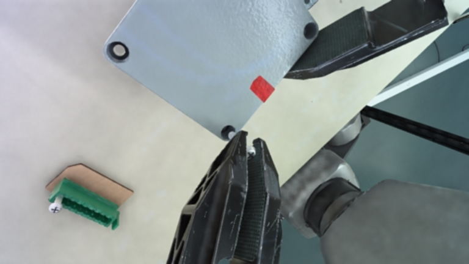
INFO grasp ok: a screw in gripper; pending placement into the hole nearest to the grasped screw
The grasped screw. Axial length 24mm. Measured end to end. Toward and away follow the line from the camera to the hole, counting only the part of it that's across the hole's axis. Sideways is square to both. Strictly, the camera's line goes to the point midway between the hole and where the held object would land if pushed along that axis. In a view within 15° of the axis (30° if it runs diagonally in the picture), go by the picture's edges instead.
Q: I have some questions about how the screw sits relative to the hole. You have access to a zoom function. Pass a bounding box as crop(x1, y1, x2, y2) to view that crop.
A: crop(190, 90, 290, 190)
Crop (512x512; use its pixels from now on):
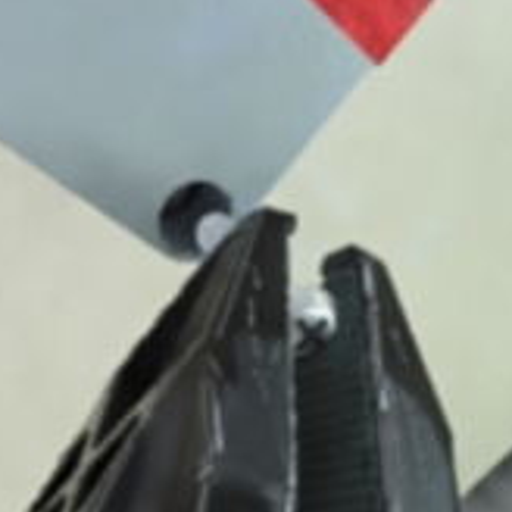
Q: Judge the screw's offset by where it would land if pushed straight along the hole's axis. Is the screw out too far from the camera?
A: Yes
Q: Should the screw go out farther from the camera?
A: No
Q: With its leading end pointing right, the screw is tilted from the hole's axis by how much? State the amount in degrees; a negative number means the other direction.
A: 1
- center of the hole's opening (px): [195, 218]
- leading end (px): [212, 228]
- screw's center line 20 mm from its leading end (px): [292, 314]
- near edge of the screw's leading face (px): [199, 215]
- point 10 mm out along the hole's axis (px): [232, 256]
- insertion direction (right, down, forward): [-0.38, -0.37, 0.84]
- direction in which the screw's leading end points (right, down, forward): [-0.38, -0.38, 0.84]
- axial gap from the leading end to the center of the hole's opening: 1.0 mm
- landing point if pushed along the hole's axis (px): [208, 224]
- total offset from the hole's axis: 1.7 mm
